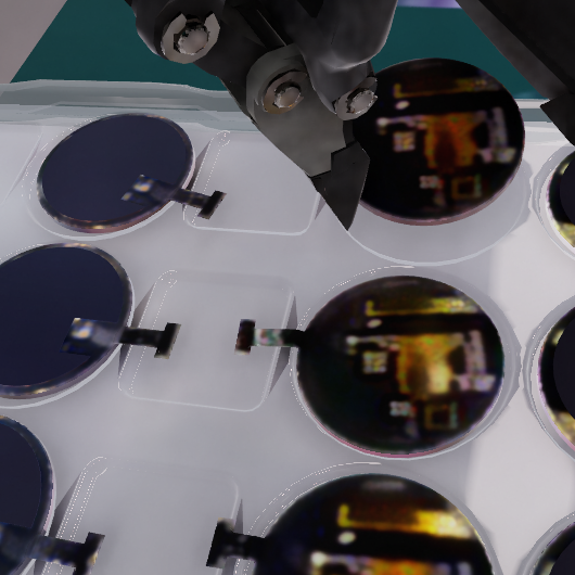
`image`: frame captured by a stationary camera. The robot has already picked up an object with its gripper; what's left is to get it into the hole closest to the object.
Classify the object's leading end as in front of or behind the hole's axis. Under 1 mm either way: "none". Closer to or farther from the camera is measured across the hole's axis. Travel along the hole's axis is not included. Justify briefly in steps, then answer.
Leading end at [426, 142], hole at [428, 187]
Gap along the axis ≈ 14.9 mm
Pushed straight in, it lands at [426, 186]
Its miss has a component of 0.9 px away from the viewer
Scale that way ≈ 2.83 px/mm
Offset = 0.9 / 2.83 = 0.3 mm
Final answer: none
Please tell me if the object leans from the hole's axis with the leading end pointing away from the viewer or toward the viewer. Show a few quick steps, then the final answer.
If it were straight, the object would be seen about 47° from end-on
It's seen about 34° from end-on
Its upper end leans 47 - 34 = 13° toward the viewer, so its leading end points away from the viewer
Final answer: away
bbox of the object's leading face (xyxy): [332, 65, 524, 227]
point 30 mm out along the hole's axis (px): [427, 92]
